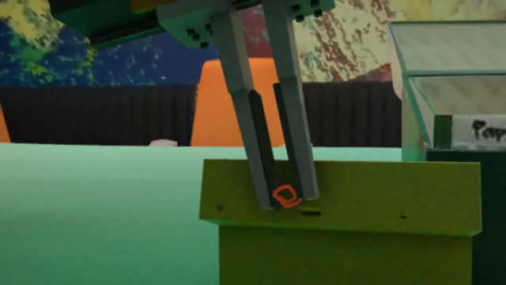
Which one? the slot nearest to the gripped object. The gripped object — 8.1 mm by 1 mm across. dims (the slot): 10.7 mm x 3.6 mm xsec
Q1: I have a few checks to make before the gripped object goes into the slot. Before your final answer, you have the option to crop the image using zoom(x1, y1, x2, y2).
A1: zoom(250, 170, 350, 270)
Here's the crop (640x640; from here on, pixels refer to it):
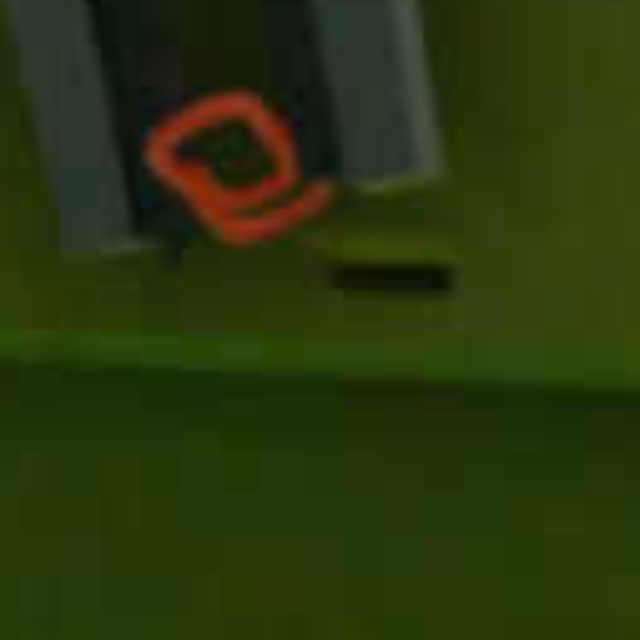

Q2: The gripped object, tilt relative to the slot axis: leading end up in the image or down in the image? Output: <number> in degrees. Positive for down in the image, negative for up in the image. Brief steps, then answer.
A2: Leading end at (287, 218)
20 mm back along its center line: (224, 145)
If it were straight, that would be at (230, 176)
The difference has a component of 31.4 px up in the image
At about 17.25 px/mm, that's 31.4 / 17.25 = 1.8 mm
Its tail end leans asin(1.8 / 20) = 5° that way, so its leading end points down in the image
So: +5

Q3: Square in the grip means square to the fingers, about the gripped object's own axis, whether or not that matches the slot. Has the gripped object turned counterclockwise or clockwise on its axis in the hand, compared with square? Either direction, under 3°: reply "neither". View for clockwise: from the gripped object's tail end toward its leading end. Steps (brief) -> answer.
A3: Across its leading end, its midline runs from (246, 239) to (329, 197)
Square in the fingers, that would run from (242, 228) to (333, 209)
So it's rolled about 15° counterclockwise
So: counterclockwise

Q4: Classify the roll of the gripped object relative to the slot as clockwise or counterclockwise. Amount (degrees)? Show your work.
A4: Across its leading end, its midline runs from (246, 239) to (329, 197)
Matched to the slot, that would run from (242, 217) to (333, 220)
So it's rolled about 29° counterclockwise
So: counterclockwise, 29°

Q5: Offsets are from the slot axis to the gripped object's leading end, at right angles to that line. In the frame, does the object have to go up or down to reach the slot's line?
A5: It has to go down in the frame.

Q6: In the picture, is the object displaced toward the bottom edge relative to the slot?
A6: No

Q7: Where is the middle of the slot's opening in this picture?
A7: (372, 263)

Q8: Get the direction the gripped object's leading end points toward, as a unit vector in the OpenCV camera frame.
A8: [0.25, 0.31, 0.92]

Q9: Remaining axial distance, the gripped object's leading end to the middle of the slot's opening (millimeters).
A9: Unclear from nearly end-on: about 1 to 26 mm. A look from the side would help.

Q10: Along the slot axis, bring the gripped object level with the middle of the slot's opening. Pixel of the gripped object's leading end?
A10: (303, 229)
